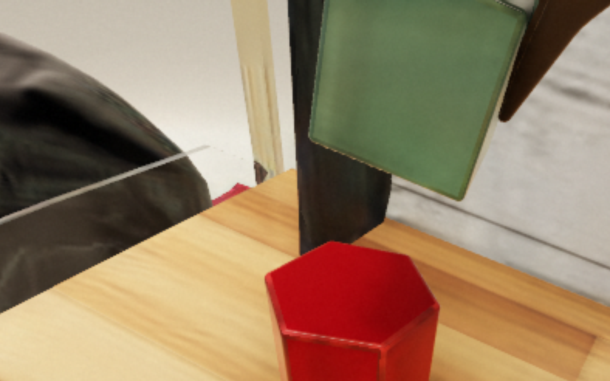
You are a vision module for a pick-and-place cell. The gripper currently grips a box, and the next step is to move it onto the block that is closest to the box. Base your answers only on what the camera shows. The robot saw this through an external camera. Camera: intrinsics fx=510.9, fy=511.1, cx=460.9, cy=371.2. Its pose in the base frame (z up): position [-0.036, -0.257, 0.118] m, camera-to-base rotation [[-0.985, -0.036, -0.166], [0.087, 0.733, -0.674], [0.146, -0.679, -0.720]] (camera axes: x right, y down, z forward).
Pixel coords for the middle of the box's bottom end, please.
(406, 148)
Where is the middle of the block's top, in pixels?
(352, 288)
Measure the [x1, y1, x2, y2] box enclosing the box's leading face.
[305, 101, 486, 205]
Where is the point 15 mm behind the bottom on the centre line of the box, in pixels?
(427, 66)
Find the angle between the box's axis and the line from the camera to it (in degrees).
68.8
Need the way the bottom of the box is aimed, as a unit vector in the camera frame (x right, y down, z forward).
[-0.31, 0.68, 0.66]
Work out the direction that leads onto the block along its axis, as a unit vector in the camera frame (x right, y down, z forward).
[-0.15, 0.68, 0.72]
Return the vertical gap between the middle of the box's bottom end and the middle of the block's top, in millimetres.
34
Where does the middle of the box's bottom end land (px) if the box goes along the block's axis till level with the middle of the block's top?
(397, 286)
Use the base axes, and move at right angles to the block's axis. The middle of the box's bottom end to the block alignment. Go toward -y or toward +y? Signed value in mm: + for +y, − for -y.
2
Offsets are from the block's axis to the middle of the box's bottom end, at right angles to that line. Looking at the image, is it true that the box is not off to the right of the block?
No
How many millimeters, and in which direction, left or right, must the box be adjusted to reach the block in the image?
11 mm, left
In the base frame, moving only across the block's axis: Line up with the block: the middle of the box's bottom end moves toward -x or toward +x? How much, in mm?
11 mm +x
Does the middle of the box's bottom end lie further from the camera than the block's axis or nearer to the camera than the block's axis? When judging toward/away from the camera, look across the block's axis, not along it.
further
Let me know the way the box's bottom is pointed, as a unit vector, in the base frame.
[0.17, 0.03, -0.98]
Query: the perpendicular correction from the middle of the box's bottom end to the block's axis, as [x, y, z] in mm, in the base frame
[10.5, 2.0, 0.0]
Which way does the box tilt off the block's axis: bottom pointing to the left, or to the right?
left
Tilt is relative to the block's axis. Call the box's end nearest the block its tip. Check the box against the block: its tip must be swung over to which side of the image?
Right
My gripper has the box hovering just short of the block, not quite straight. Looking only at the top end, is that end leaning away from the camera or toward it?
Away from the camera.
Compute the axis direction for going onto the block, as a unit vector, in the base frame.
[0.00, 0.00, -1.00]
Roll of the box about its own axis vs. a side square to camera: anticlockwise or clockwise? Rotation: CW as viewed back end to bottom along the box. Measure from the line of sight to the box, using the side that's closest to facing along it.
clockwise
